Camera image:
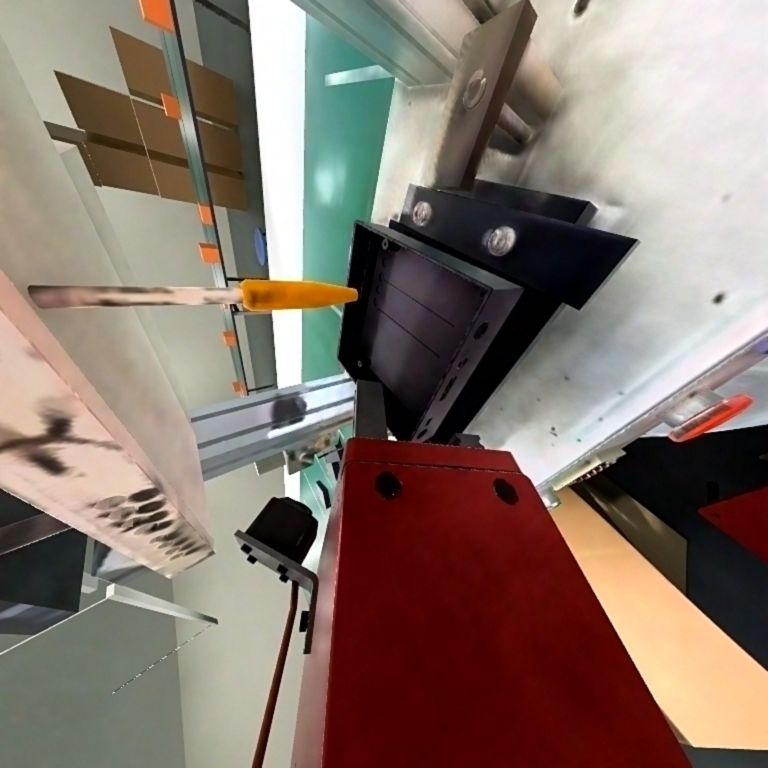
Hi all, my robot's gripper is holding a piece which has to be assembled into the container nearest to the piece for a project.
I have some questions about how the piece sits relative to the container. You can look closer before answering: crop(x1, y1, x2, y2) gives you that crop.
crop(340, 140, 730, 530)
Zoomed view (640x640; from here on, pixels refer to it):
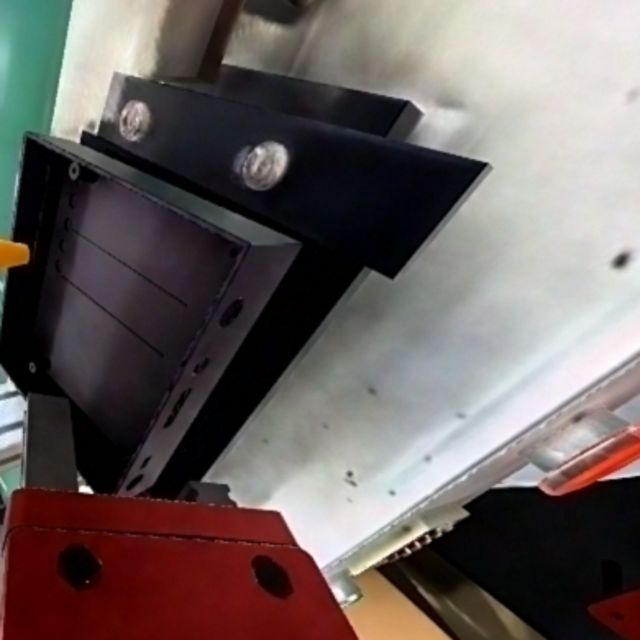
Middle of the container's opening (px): (141, 312)
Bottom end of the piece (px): (112, 318)
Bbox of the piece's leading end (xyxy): [27, 139, 304, 485]
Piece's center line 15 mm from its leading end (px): (86, 322)
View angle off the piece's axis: 46°
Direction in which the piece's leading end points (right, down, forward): [0.78, -0.24, 0.58]
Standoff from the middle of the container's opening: 25.8 mm
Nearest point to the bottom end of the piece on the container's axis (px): (102, 317)
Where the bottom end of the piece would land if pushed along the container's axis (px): (152, 312)
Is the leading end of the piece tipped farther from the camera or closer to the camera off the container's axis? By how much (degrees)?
1° farther
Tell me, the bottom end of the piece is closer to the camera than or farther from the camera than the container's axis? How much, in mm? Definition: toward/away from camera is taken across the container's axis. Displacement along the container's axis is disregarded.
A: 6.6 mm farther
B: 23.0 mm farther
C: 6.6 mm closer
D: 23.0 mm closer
C
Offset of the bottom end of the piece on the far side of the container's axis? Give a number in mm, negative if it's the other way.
-6.6
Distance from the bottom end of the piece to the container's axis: 6.7 mm
